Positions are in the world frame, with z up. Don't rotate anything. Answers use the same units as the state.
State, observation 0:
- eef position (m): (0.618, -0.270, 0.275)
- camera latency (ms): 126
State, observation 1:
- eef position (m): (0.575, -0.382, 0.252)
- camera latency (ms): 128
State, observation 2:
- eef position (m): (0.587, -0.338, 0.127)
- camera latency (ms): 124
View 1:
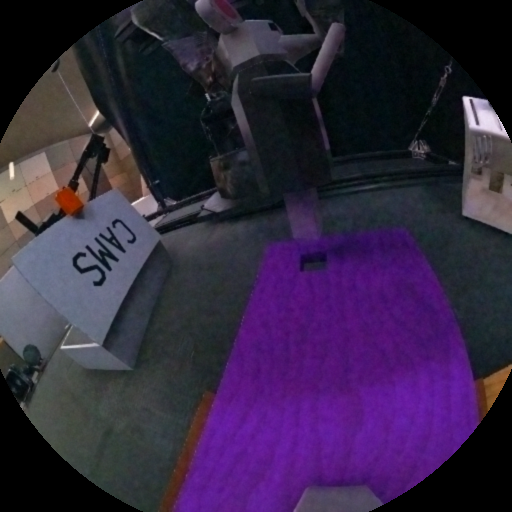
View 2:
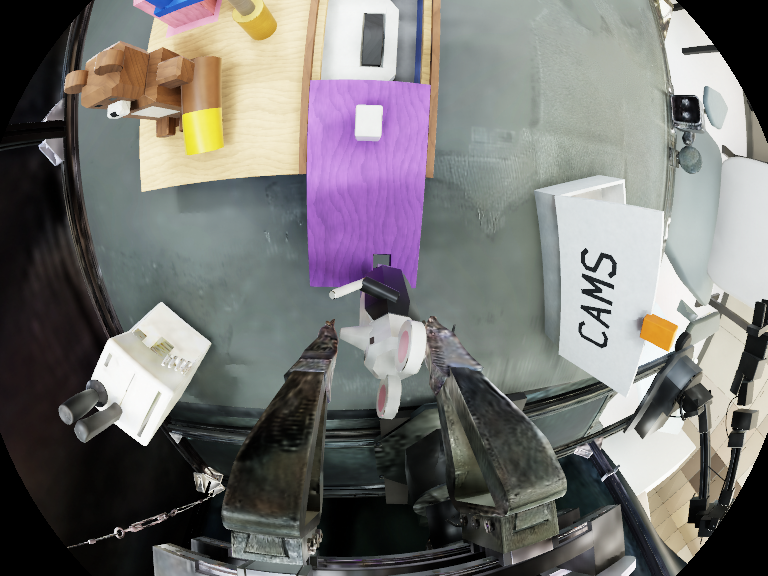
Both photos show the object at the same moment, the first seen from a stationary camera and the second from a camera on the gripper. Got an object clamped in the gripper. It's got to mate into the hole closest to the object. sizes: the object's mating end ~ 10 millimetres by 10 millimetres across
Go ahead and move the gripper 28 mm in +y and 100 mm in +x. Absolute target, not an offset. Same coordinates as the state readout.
(0.687, -0.310, 0.127)
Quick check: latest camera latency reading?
124 ms
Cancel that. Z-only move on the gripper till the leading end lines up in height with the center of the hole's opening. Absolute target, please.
(0.587, -0.338, 0.118)
